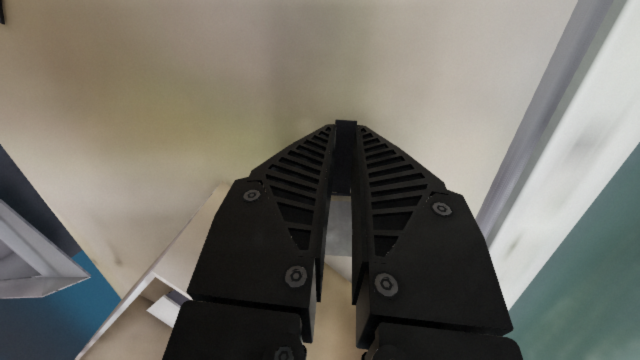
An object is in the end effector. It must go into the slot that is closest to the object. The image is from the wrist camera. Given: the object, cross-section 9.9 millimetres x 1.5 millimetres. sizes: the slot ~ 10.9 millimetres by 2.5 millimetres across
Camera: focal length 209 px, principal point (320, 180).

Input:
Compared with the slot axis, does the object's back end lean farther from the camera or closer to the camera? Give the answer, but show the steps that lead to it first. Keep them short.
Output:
Leading end at (340, 192)
30 mm back along its center line: (345, 137)
If it were straight, that would be at (344, 138)
The difference has a component of 1.2 px farther from the camera
At about 0.65 px/mm, that's 1.2 / 0.65 = 1.8 mm
Its back end leans asin(1.8 / 30) = 3° that way, so its leading end points closer to the camera
Answer: farther
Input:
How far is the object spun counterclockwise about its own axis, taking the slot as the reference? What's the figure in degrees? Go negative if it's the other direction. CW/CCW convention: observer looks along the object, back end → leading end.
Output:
-11
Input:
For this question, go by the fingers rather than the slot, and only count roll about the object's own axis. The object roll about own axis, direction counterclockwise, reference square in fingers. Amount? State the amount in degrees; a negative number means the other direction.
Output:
-9
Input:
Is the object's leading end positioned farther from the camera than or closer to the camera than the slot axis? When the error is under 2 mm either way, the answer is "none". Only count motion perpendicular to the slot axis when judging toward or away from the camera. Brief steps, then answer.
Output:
Leading end at (340, 192), slot at (340, 194)
Gap along the axis ≈ 1.3 mm
Pushed straight in, it lands at (340, 194)
Its miss has a component of 0.4 px closer to the camera
Scale that way ≈ 1.0 px/mm
Offset = 0.4 / 1.0 = 0.4 mm
Answer: none
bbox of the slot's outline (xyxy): [330, 192, 350, 196]
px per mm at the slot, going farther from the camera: 1.0
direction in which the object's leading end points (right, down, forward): [-0.02, 0.90, 0.43]
